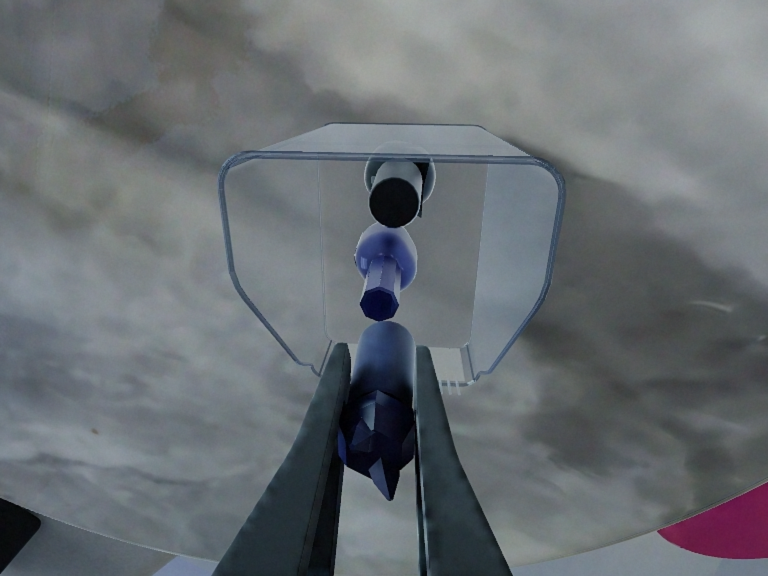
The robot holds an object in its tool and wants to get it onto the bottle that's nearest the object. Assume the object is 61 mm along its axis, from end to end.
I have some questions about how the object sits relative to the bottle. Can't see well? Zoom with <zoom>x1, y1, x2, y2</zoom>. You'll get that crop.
<zoom>250, 270, 480, 500</zoom>
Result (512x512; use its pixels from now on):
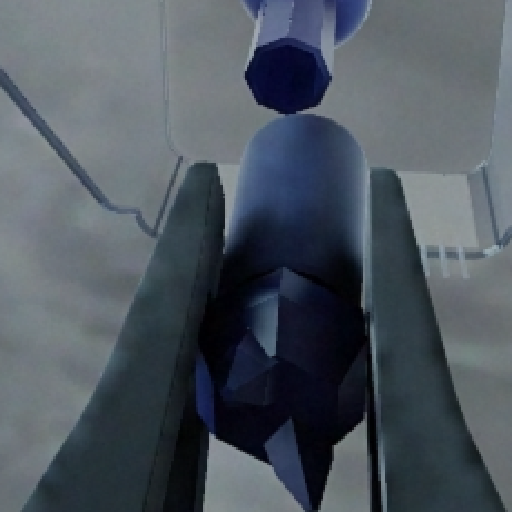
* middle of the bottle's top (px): (287, 77)
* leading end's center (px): (304, 169)
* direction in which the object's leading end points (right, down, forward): [0.06, -0.37, 0.93]
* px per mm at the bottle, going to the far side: 5.0
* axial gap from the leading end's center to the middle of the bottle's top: 0.0235 m
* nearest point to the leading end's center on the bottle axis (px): (276, 140)
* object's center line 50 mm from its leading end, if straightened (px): (276, 390)
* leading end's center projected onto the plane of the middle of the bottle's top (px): (312, 103)
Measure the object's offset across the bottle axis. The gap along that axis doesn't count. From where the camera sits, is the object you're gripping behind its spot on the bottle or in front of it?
Behind
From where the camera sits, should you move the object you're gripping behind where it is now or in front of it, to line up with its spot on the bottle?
In front
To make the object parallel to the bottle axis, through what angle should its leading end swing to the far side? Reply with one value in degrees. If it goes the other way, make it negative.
-1
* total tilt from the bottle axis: 1 degree
